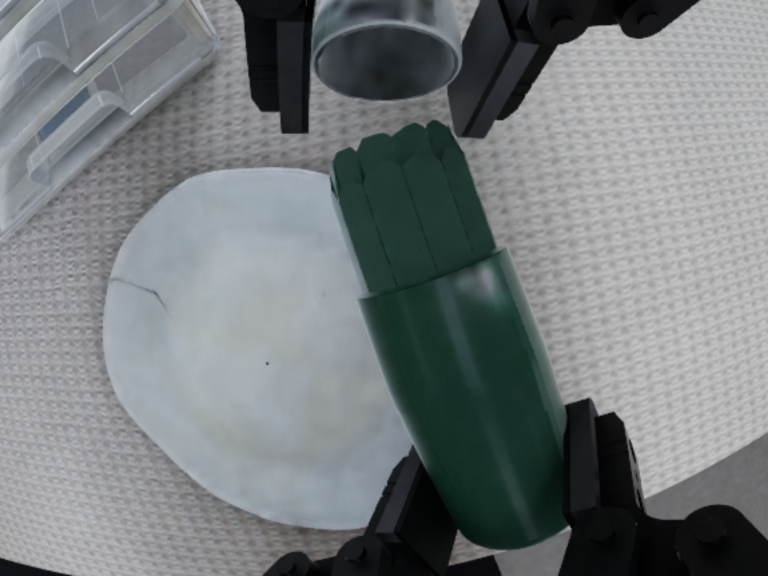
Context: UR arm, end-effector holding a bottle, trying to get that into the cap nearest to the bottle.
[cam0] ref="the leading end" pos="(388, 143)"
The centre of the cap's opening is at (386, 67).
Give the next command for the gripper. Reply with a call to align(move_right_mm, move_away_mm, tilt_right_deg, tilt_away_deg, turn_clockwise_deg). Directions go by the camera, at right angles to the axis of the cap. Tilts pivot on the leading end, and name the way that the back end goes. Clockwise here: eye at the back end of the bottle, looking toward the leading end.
align(-0.3, -0.1, -16, -10, 0)
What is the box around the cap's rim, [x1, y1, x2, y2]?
[318, 26, 453, 99]
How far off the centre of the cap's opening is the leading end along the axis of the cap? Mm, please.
21.0 mm
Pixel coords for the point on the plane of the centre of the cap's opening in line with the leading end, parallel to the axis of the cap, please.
(387, 68)
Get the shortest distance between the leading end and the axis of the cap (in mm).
0.3
